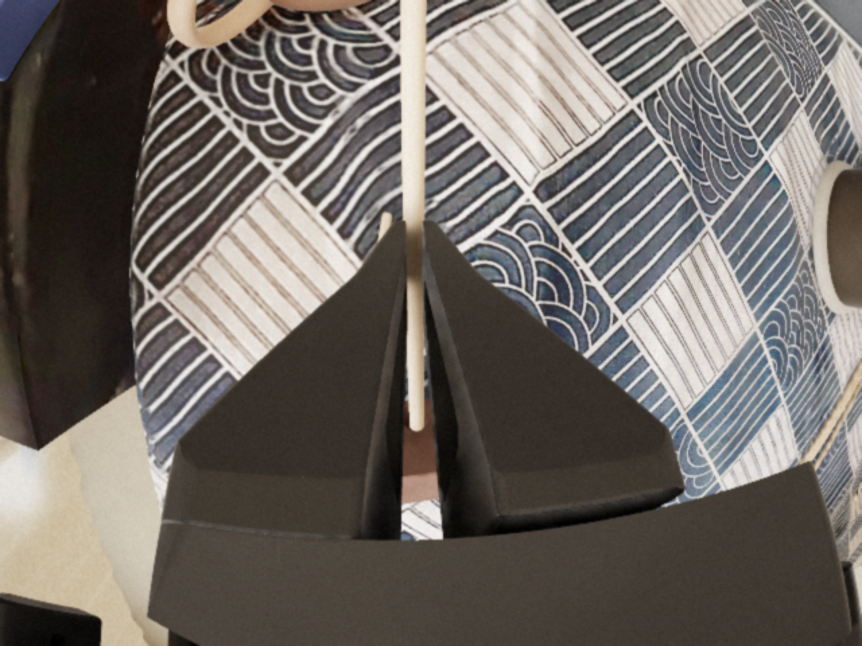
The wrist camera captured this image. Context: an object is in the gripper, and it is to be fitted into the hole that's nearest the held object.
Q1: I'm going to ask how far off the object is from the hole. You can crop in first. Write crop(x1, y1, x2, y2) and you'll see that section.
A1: crop(350, 380, 490, 520)
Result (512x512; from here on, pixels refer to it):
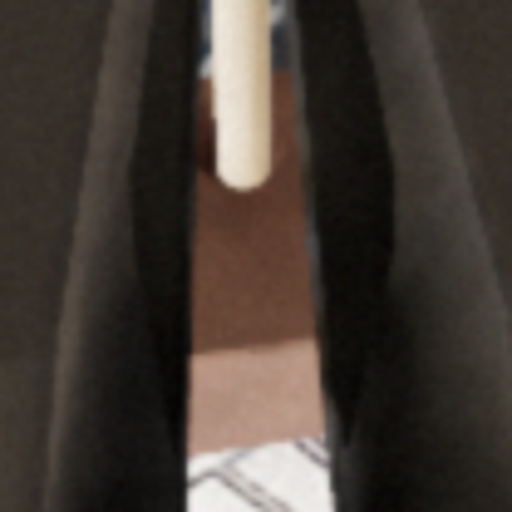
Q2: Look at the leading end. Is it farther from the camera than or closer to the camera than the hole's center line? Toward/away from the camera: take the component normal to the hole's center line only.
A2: closer
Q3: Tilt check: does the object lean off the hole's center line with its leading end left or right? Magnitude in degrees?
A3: 9° right
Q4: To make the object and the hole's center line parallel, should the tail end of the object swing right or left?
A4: right
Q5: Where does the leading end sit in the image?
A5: [243, 171]
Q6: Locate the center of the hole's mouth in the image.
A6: [233, 141]
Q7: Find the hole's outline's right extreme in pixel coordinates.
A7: [284, 153]
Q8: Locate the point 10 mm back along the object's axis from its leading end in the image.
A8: [242, 108]
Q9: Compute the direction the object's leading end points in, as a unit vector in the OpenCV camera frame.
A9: [-0.01, 0.78, 0.62]
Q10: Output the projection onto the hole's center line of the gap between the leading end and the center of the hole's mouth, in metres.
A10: 0.0046
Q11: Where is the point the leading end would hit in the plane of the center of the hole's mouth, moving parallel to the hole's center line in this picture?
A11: [237, 197]
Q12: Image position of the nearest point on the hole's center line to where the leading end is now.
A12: [239, 114]
